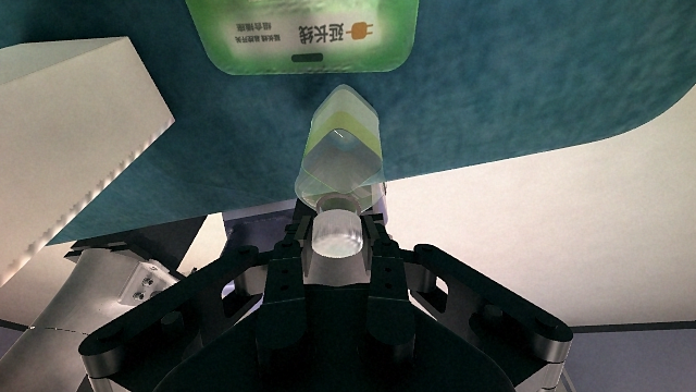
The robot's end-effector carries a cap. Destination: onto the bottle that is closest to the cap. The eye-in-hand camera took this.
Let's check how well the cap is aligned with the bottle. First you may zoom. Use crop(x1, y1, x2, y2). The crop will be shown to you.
crop(290, 170, 400, 280)
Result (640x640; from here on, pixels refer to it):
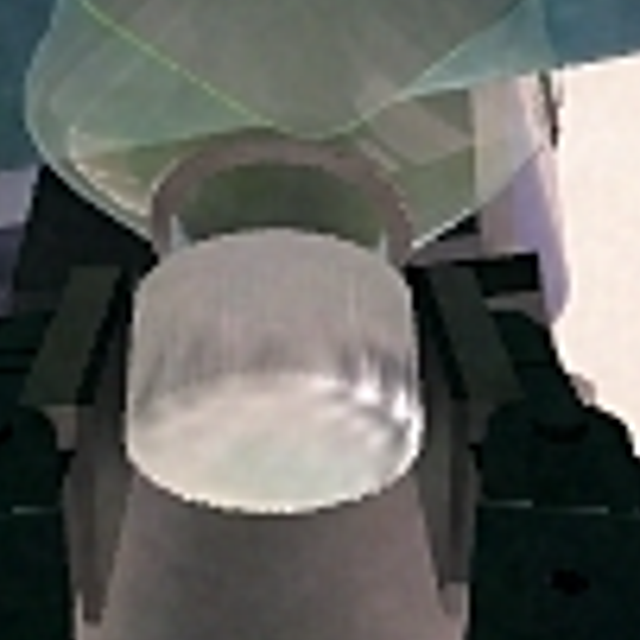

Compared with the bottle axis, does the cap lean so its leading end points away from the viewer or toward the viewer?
toward

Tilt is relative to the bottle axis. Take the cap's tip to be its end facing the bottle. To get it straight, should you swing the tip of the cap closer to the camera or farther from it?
farther

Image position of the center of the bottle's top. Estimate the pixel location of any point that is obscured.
[280, 236]

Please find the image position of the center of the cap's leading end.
[274, 311]

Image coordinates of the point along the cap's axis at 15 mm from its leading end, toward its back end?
[273, 429]

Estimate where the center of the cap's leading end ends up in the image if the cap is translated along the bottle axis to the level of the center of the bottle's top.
[279, 235]

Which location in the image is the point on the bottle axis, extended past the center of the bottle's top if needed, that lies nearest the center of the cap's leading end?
[275, 313]
